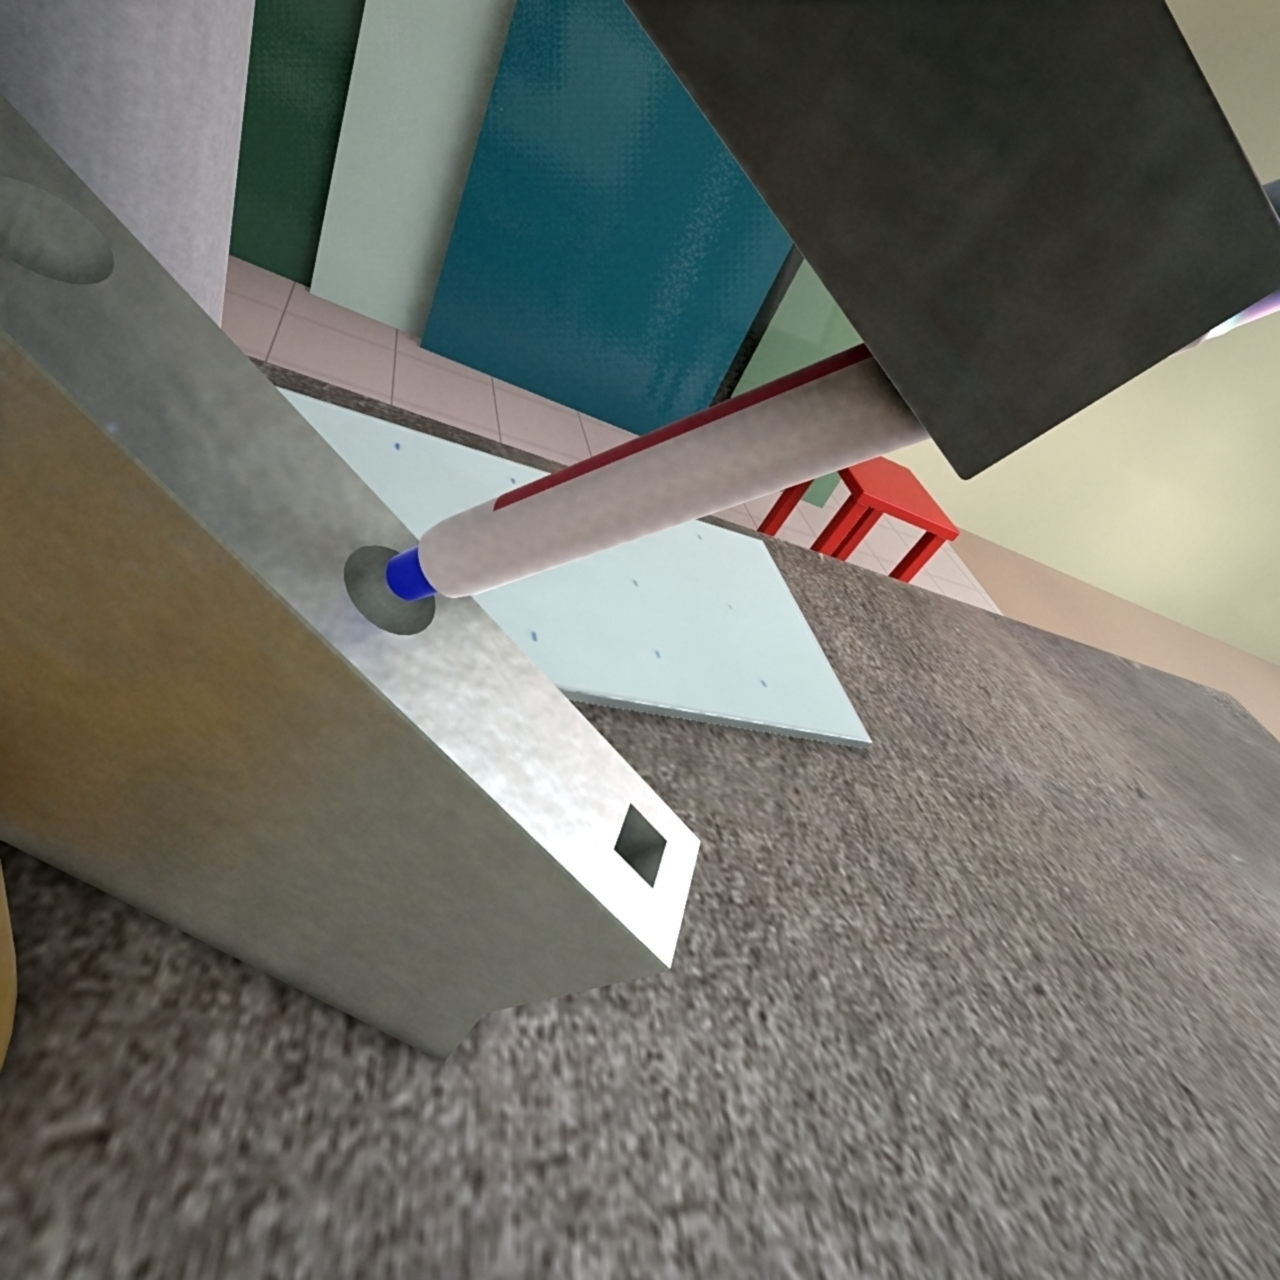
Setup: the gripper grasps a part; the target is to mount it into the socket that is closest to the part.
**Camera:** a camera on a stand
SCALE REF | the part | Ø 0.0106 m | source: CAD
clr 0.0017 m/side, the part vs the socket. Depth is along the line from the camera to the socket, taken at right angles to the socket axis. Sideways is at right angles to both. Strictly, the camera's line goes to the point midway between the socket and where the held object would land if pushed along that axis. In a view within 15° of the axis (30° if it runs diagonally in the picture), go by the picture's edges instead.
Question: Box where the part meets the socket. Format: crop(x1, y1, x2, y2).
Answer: crop(240, 260, 600, 620)
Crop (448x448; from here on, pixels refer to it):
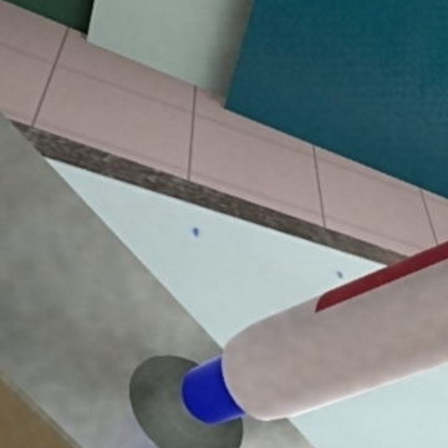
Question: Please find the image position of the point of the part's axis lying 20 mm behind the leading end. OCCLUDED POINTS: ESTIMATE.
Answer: (338, 345)
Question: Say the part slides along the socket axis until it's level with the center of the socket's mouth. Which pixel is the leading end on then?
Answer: (196, 402)
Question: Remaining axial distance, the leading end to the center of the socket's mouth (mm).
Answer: 1.1 mm
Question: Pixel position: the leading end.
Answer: (201, 397)
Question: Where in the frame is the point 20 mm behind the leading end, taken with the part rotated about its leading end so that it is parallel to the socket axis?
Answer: (312, 304)
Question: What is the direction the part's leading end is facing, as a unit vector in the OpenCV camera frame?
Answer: [-0.86, 0.23, 0.46]
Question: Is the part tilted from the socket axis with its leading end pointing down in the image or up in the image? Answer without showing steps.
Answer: up
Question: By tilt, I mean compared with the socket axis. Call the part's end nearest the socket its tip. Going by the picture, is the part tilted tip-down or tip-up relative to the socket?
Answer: tip-up
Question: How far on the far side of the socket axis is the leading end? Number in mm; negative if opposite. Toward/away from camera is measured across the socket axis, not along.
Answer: 1.6
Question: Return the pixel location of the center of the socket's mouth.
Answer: (189, 410)
